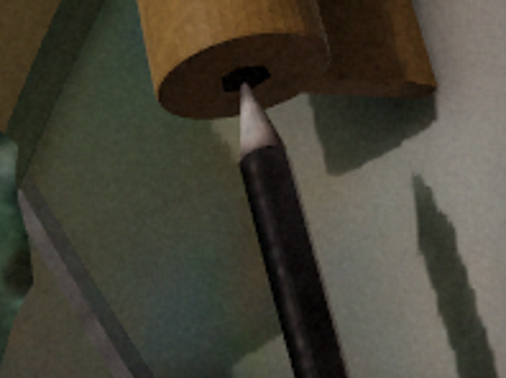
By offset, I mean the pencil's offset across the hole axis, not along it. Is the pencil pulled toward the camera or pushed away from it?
pulled

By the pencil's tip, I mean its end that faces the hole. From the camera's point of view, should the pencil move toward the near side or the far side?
Toward the far side.

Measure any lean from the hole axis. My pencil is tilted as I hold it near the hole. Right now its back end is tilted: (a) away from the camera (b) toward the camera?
b
